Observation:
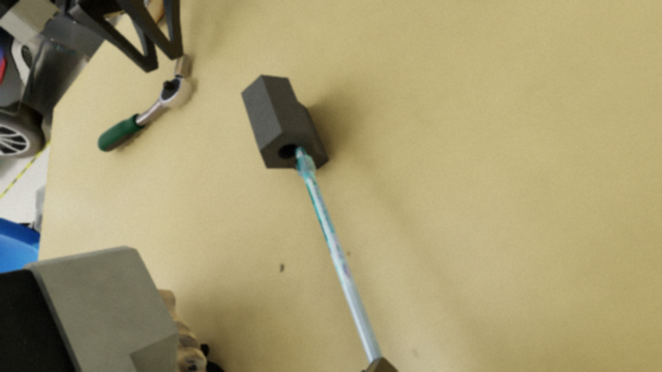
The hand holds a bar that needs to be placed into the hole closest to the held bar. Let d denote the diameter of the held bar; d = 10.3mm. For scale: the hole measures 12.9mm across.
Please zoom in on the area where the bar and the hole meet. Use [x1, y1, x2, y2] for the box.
[250, 120, 360, 230]
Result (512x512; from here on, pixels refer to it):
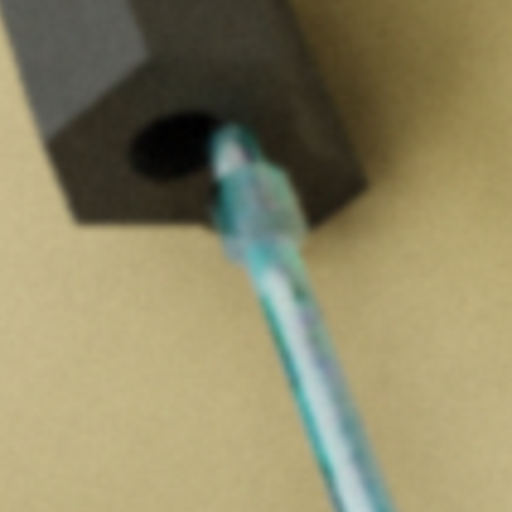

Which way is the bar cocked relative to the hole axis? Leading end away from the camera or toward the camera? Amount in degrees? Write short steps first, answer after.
If it were straight, the bar would be seen about 52° from end-on
It's seen about 46° from end-on
Its rear end leans 52 - 46 = 6° toward the camera, so its leading end points away from the camera
So: Away, 6°

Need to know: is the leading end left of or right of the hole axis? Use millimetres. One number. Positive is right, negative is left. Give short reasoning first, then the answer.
Leading end at (228, 138), hole at (177, 146)
Gap along the axis ≈ 1.8 mm
Pushed straight in, it lands at (224, 128)
Its miss has a component of 49.7 px right
Scale that way ≈ 7.95 px/mm
Offset = 49.7 / 7.95 = 6.3 mm
So: 6.3

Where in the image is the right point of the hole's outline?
(226, 128)

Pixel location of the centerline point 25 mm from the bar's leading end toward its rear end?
(281, 282)

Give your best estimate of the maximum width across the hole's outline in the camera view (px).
102 px

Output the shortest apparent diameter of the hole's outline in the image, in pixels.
64 px
